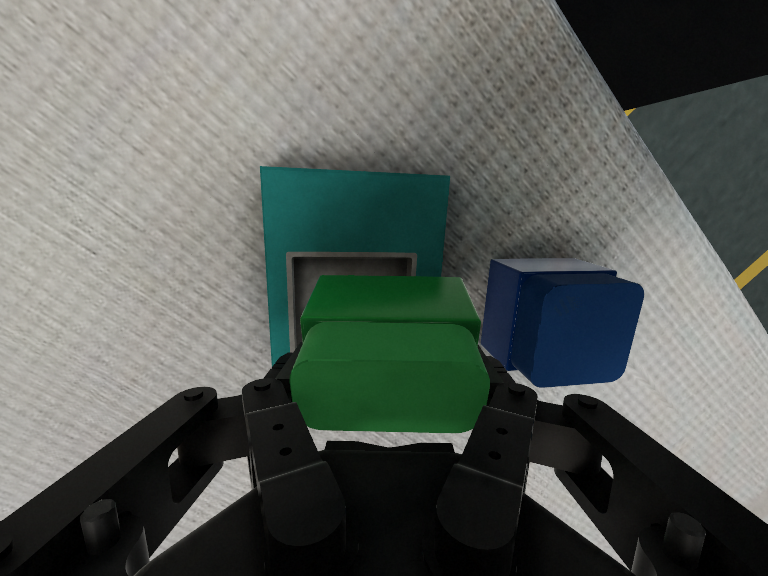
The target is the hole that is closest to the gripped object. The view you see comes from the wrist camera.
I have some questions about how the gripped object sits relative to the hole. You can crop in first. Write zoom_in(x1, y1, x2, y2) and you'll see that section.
zoom_in(250, 170, 520, 440)
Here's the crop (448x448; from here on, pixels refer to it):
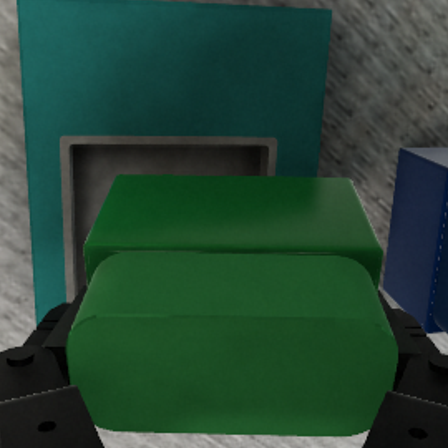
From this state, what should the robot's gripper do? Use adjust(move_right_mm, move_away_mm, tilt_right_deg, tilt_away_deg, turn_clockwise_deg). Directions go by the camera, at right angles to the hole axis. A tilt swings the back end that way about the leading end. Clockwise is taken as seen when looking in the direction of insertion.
adjust(-14.3, -4.9, 13, -5, 2)
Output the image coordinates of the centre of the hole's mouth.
(170, 238)
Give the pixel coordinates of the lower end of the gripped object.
(231, 276)
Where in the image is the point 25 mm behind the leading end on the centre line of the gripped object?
(231, 331)
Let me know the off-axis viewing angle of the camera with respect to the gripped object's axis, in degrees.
33
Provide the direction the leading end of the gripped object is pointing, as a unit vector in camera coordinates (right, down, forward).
[0.02, -0.42, 0.91]
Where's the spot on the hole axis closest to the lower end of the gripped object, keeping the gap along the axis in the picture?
(179, 277)
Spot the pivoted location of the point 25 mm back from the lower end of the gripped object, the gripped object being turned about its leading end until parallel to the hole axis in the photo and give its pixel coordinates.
(249, 318)
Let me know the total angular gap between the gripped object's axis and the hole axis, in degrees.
14
